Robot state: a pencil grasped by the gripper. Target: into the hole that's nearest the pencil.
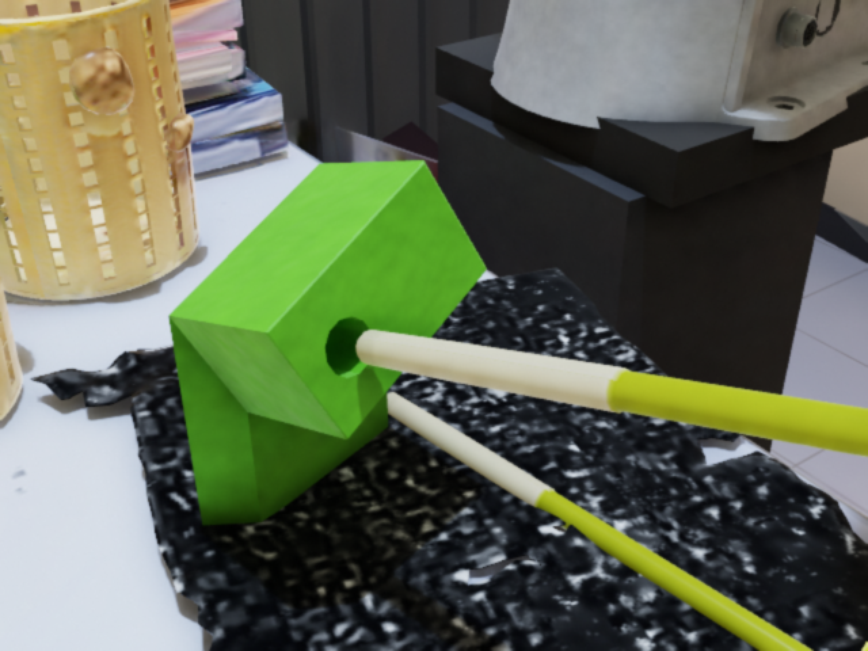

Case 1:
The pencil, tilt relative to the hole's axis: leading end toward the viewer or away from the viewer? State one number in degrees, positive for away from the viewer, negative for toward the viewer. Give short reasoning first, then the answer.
If it were straight, the pencil would be seen about 40° from end-on
It's seen about 45° from end-on
Its back end leans 45 - 40 = 5° away from the viewer, so its leading end points toward the viewer
Final answer: -5
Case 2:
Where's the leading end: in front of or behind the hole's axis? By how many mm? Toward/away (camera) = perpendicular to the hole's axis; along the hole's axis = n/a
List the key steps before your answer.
Leading end at [364, 346], hole at [349, 347]
Gap along the axis ≈ 2.6 mm
Pushed straight in, it lands at [356, 344]
Its miss has a component of 6.7 px away from the viewer
Scale that way ≈ 3.68 px/mm
Offset = 6.7 / 3.68 = 1.8 mm
Final answer: 1.8 mm behind
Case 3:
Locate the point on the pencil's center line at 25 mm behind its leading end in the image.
[454, 361]
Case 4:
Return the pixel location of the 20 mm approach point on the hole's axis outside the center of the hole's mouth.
[412, 358]
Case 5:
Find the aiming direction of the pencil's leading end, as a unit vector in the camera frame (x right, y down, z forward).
[-0.74, -0.11, 0.67]
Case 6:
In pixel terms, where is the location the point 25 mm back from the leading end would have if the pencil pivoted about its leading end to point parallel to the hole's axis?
[446, 360]
